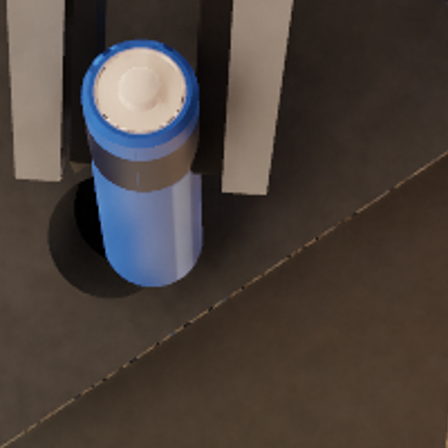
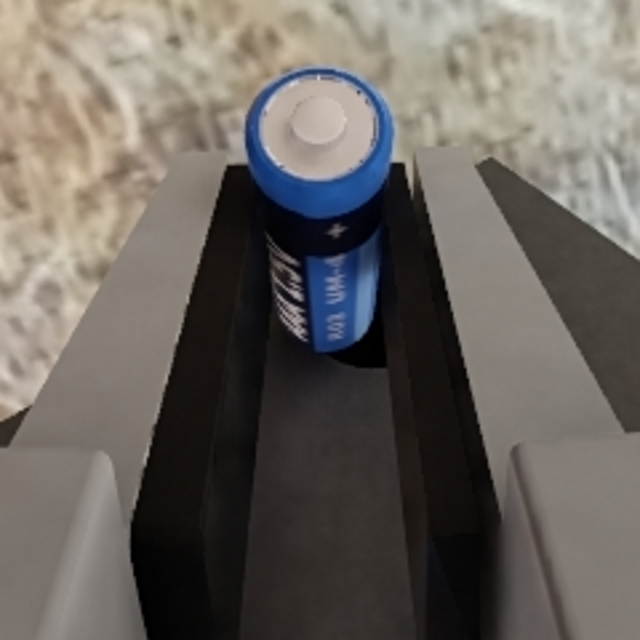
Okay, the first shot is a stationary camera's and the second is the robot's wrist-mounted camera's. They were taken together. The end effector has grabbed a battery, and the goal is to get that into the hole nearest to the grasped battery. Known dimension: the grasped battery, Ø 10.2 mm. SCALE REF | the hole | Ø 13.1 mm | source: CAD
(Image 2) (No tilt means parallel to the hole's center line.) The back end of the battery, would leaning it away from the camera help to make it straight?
Yes
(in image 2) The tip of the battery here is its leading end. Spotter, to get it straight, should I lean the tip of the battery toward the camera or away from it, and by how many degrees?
Toward the camera, 26°
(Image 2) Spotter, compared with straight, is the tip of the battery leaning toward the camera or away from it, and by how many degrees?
Away from the camera, 26°
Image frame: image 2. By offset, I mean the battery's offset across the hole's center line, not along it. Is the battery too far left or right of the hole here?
left
